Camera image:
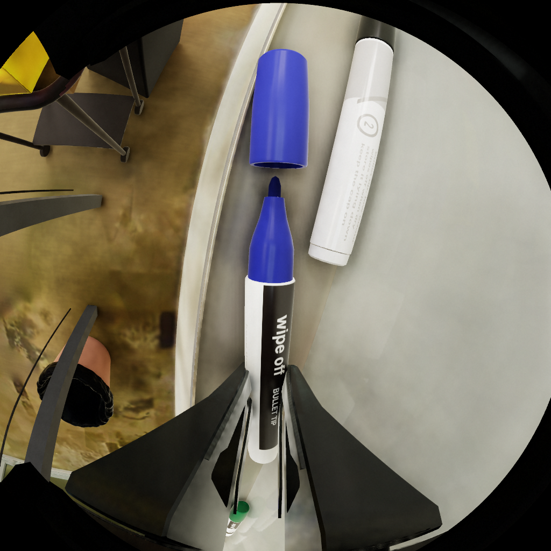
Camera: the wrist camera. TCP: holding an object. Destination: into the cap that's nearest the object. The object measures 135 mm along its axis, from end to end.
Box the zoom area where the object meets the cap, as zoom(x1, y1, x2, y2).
zoom(180, 150, 310, 280)
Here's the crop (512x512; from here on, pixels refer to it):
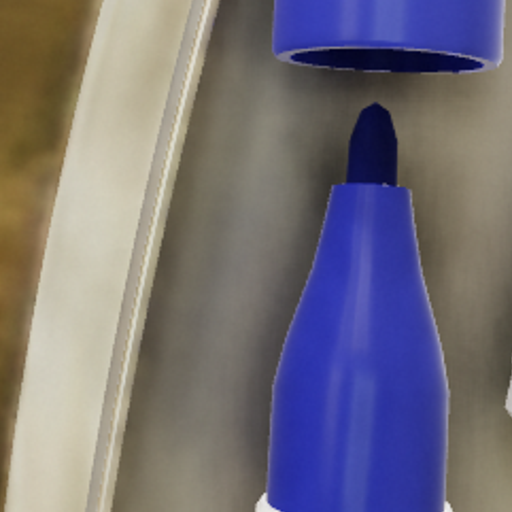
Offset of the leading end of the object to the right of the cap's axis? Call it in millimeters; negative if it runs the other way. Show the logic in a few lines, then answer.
Leading end at (375, 101), cap at (387, 60)
Gap along the axis ≈ 3.1 mm
Pushed straight in, it lands at (377, 66)
Its miss has a component of 9.4 px to the left
Scale that way ≈ 12.36 px/mm
Offset = 9.4 / 12.36 = 0.8 mm
Final answer: -0.8
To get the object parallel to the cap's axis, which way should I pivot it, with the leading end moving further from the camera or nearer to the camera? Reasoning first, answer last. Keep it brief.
If it were straight, the object would be seen about 86° from end-on
It's seen about 79° from end-on
Its back end leans 86 - 79 = 7° nearer to the camera, so its leading end points further from the camera
Final answer: Nearer
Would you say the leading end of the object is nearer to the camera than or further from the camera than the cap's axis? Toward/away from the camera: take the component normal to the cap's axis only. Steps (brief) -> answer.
Leading end at (375, 101), cap at (387, 60)
Gap along the axis ≈ 3.1 mm
Pushed straight in, it lands at (377, 66)
Its miss has a component of 6.4 px further from the camera
Scale that way ≈ 1.27 px/mm
Offset = 6.4 / 1.27 = 5.0 mm
Final answer: Further
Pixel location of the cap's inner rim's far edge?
(386, 69)
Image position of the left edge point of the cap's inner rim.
(289, 57)
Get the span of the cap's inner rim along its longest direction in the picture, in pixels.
194 px
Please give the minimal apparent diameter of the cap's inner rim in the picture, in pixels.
21 px
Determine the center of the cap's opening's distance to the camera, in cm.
7.6 cm
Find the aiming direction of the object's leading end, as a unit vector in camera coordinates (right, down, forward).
[0.05, -0.97, -0.23]
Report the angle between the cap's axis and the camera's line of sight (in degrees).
84°
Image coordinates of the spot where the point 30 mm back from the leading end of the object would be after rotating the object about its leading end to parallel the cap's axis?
(361, 441)
